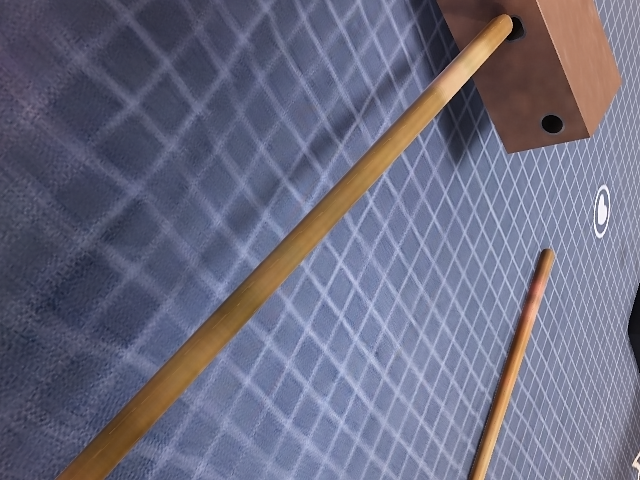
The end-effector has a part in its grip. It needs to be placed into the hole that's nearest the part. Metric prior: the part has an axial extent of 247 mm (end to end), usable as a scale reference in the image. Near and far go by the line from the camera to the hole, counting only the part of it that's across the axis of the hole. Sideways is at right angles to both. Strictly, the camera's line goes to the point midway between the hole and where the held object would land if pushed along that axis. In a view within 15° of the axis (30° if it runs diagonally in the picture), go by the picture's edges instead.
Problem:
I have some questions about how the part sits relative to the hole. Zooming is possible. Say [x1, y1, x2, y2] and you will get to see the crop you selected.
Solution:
[460, 0, 560, 100]
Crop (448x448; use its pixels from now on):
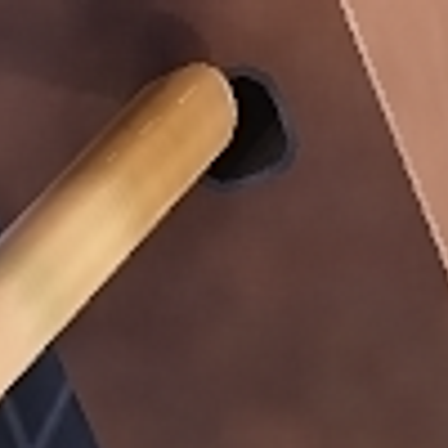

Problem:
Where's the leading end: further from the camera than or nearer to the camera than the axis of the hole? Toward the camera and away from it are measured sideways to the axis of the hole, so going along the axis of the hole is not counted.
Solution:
nearer

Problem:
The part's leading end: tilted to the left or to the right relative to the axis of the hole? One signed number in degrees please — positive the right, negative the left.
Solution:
1

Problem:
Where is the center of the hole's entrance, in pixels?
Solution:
(232, 129)

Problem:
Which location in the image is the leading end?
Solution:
(201, 98)

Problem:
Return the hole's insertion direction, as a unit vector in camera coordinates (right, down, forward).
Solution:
[0.55, -0.62, 0.56]

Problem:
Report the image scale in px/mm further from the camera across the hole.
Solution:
11.9

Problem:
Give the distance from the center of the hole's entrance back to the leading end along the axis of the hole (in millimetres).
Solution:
4.6

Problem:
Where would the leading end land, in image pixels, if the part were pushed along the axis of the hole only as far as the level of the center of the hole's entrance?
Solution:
(223, 73)

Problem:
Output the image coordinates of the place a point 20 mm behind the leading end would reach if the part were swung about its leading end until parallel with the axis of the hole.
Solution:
(99, 213)

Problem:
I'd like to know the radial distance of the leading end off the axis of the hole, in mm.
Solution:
4.6
